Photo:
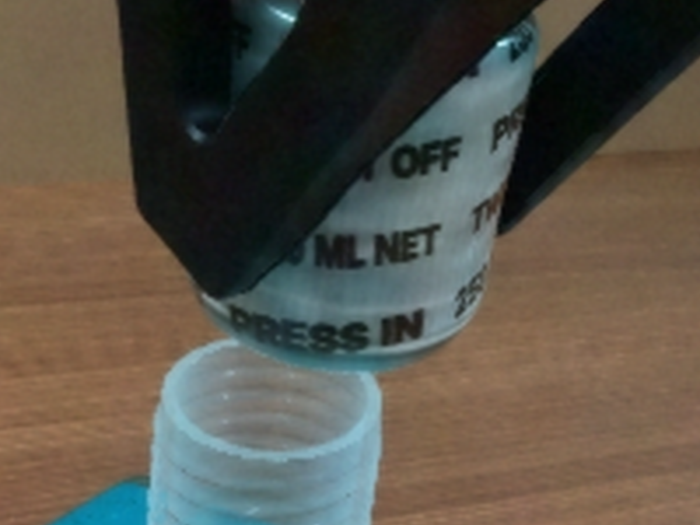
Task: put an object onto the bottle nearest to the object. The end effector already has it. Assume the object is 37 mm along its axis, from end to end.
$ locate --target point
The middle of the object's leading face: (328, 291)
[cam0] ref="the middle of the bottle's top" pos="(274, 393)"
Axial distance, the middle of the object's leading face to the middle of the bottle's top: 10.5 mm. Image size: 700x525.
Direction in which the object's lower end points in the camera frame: [-0.23, 0.89, 0.39]
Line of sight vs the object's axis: 57°
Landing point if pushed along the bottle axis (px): (319, 372)
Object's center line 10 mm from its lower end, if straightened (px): (338, 209)
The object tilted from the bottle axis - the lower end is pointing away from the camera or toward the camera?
Away
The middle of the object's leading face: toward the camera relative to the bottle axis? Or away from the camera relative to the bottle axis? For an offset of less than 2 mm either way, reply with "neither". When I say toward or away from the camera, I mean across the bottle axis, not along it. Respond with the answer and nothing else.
Away
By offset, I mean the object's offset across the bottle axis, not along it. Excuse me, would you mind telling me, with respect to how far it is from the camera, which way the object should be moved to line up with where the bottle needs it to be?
Nearer the camera
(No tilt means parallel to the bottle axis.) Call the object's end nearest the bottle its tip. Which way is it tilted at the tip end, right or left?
left
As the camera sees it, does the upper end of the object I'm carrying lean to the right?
Yes
